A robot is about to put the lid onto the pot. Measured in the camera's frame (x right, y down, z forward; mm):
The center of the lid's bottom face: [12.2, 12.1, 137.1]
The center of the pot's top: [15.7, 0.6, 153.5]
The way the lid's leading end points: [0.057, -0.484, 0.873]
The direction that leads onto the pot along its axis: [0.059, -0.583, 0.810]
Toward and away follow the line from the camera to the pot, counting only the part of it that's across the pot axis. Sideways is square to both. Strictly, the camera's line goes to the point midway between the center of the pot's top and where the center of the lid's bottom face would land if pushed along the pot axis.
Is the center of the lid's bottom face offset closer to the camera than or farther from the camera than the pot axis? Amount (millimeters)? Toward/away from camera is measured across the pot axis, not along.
0 mm
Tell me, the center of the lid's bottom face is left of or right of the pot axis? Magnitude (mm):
left, 2 mm
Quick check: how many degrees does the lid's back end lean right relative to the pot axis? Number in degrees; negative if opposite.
1
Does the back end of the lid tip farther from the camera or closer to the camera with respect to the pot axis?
closer
